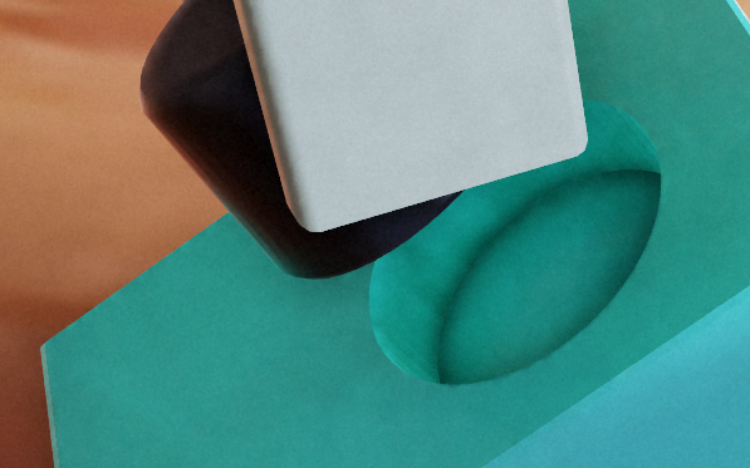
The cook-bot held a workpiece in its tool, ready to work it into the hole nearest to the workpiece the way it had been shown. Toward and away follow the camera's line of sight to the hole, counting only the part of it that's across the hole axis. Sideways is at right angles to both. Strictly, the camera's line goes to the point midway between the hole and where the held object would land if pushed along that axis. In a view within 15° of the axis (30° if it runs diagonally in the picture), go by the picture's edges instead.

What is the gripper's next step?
Tilt the workpiece's rear end 12° towards the camera, pivoting on its leading end. Shift the workpiece 2.0 mm right. Then push it straight in.
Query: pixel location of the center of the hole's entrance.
(510, 235)
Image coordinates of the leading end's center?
(400, 154)
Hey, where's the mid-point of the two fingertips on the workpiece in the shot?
(367, 71)
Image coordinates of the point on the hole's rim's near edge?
(593, 320)
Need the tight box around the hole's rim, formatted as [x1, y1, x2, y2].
[368, 99, 660, 384]
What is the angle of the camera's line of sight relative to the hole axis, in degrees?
50°
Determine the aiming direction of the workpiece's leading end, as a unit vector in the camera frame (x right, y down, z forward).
[0.57, 0.63, 0.53]
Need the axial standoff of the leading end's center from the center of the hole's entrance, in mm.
15.6 mm
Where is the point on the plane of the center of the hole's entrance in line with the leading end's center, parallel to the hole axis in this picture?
(496, 252)
